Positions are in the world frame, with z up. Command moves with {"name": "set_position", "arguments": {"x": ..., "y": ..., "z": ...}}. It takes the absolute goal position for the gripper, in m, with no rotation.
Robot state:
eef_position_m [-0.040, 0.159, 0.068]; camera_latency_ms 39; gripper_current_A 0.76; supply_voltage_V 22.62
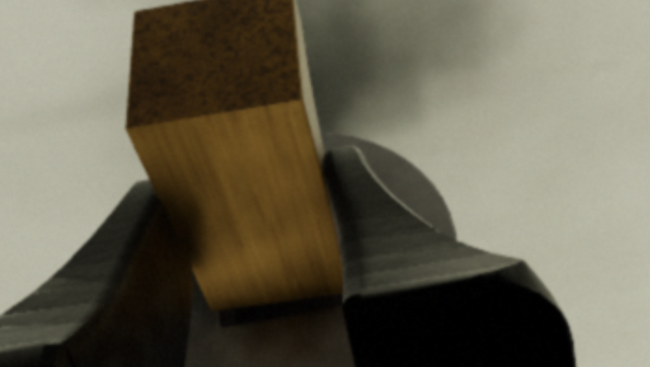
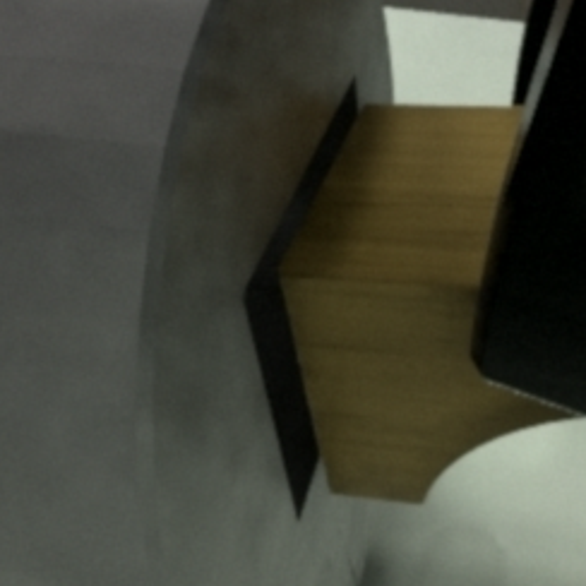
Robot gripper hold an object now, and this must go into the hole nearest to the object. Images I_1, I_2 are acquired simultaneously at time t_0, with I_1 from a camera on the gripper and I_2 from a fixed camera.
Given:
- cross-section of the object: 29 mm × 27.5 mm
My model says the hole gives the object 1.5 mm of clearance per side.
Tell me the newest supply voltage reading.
22.62 V
